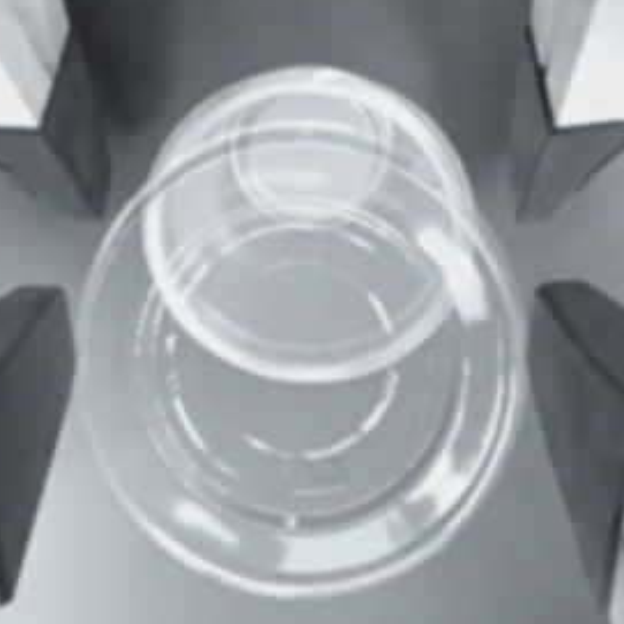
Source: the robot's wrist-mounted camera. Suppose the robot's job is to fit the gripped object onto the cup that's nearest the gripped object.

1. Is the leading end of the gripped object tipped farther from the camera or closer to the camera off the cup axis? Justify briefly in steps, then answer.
If it were straight, the gripped object would be seen about 28° from end-on
It's seen about 6° from end-on
Its tail end leans 28 - 6 = 22° closer to the camera, so its leading end points farther from the camera
=> Farther
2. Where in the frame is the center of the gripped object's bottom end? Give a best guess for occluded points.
[299, 351]
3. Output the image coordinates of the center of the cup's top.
[307, 233]
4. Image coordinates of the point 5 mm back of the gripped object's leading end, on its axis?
[298, 356]
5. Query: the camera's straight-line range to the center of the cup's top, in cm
16.1 cm
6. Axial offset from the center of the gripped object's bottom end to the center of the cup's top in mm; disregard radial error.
33.2 mm
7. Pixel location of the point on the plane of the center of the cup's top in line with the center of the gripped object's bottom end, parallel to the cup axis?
[306, 228]
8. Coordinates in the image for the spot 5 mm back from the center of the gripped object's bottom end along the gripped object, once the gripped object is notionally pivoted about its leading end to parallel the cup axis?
[298, 375]
